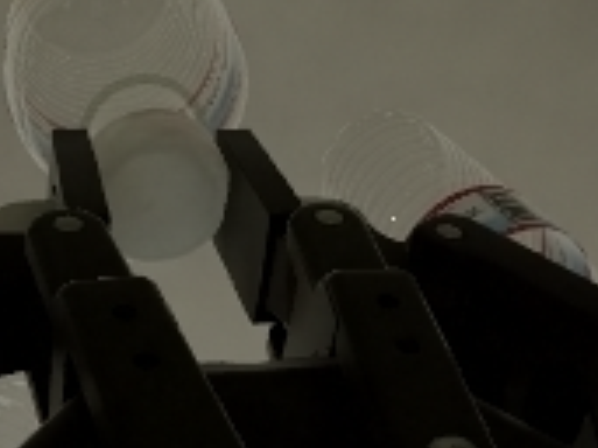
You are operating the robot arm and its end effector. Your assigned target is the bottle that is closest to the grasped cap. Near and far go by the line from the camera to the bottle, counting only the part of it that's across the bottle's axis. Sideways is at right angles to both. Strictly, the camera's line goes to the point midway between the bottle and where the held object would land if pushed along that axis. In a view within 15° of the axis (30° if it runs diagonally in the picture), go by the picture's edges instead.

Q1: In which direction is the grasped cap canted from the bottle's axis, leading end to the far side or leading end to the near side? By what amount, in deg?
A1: 4 degrees to the near side

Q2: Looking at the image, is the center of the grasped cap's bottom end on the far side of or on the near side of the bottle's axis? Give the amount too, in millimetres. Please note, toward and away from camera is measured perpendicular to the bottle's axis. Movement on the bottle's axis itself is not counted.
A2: 0.7 mm to the far side

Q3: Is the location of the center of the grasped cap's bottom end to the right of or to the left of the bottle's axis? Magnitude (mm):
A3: 1.5 mm left

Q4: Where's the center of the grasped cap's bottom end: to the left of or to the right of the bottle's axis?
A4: Left
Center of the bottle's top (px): (150, 155)
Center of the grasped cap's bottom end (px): (149, 175)
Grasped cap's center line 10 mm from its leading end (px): (159, 199)
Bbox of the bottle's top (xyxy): [95, 102, 205, 205]
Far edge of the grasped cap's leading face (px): (170, 233)
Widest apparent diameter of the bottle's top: 111 px
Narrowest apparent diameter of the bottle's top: 100 px
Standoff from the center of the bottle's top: 7.7 mm
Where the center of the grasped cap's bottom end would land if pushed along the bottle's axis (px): (144, 160)
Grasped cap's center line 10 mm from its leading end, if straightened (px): (157, 196)
